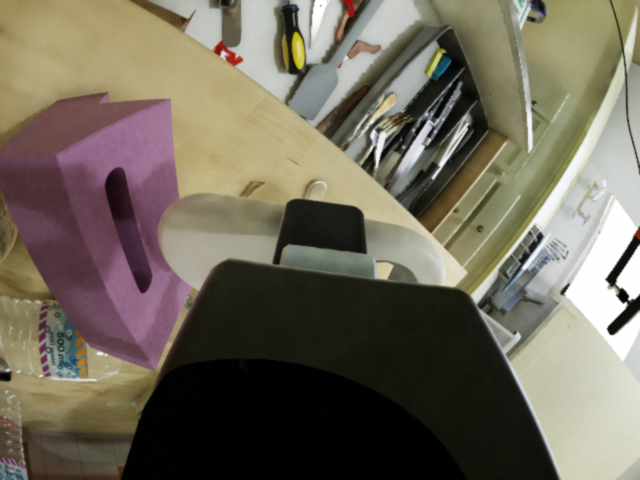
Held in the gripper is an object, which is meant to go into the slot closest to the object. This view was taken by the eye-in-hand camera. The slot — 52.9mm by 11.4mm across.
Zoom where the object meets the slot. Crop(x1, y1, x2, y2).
crop(70, 130, 310, 370)
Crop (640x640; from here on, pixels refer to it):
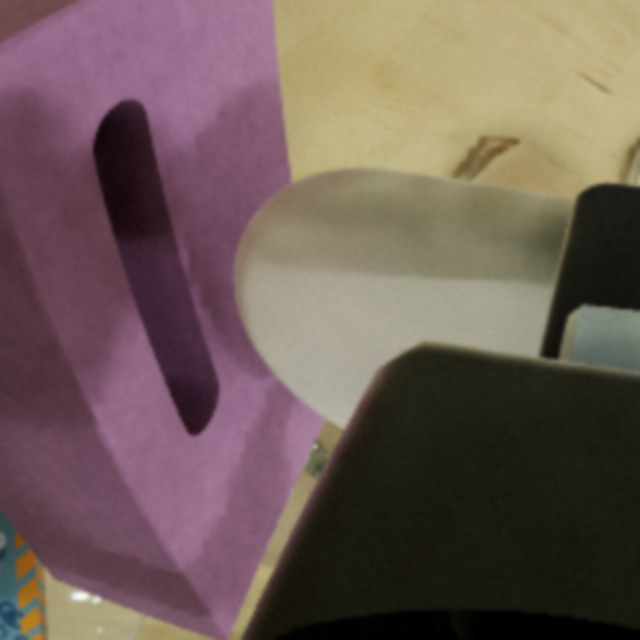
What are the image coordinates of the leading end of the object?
[244, 300]
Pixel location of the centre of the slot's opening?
[161, 287]
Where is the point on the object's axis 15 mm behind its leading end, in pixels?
[334, 321]
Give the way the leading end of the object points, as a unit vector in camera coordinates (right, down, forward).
[-0.98, -0.18, 0.00]
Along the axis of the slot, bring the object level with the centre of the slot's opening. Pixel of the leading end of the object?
[198, 292]
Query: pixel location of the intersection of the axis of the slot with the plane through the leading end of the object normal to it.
[209, 296]
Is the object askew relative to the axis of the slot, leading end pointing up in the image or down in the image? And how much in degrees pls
3° up
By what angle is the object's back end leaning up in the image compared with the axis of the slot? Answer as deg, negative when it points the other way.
-3
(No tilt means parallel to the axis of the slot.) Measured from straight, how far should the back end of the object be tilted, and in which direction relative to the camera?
2°, away from the camera
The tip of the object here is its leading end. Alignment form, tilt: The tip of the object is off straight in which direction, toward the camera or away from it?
The tip is off straight by 2° away from the camera.
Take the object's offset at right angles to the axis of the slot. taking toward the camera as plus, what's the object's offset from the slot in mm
-10 mm
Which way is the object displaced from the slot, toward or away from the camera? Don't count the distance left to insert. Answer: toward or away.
away
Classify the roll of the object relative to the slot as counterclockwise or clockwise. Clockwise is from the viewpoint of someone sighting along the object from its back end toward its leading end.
counterclockwise
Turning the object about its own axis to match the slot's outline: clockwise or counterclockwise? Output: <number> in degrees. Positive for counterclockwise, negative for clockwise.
-6
